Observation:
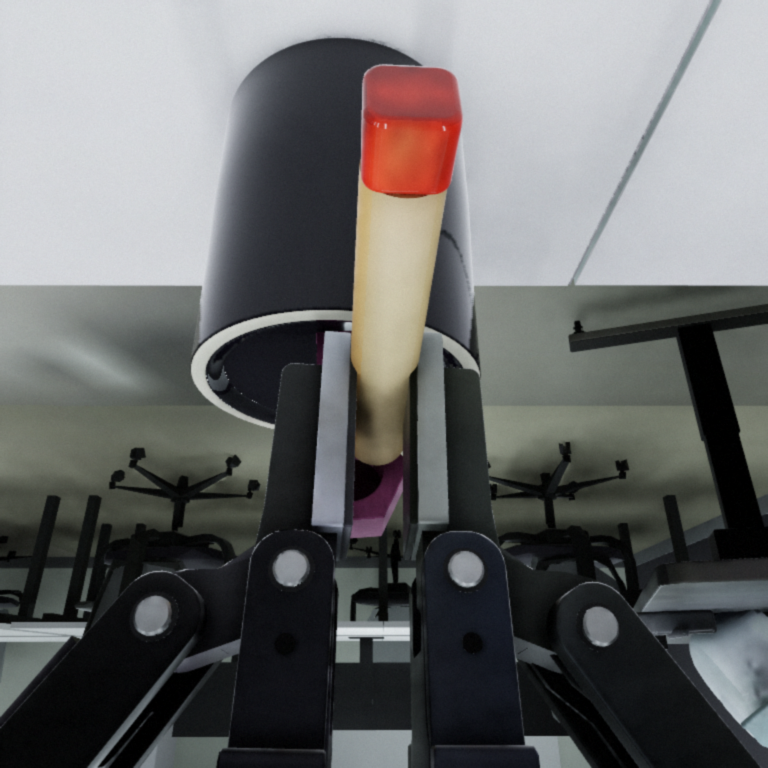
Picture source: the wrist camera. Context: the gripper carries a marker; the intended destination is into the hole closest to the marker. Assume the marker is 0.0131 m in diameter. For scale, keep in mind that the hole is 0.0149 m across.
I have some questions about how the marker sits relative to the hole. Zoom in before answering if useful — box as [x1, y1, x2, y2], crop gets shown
[250, 320, 500, 570]
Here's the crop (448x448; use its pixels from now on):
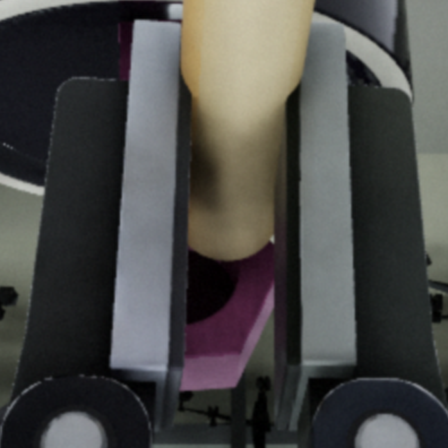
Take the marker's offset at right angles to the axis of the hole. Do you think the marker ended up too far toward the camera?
No
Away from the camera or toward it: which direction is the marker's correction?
Toward the camera.
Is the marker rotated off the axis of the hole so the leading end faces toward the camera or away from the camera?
toward
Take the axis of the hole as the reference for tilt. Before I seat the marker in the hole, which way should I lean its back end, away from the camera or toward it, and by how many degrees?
Toward the camera, by 5 degrees.
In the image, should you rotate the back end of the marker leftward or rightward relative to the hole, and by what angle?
Leftward, 2°
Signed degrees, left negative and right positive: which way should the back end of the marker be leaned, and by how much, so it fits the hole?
-2°
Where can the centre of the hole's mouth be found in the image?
[180, 265]
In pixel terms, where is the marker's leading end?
[226, 212]
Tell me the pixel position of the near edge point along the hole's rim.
[179, 325]
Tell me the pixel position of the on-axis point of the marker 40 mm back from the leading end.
[245, 26]
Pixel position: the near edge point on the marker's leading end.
[227, 260]
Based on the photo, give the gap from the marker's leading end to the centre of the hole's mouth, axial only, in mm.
1.0 mm
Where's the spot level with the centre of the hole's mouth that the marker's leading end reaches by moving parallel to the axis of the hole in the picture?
[226, 215]
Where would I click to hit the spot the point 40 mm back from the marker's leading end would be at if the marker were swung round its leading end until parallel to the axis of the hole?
[234, 60]
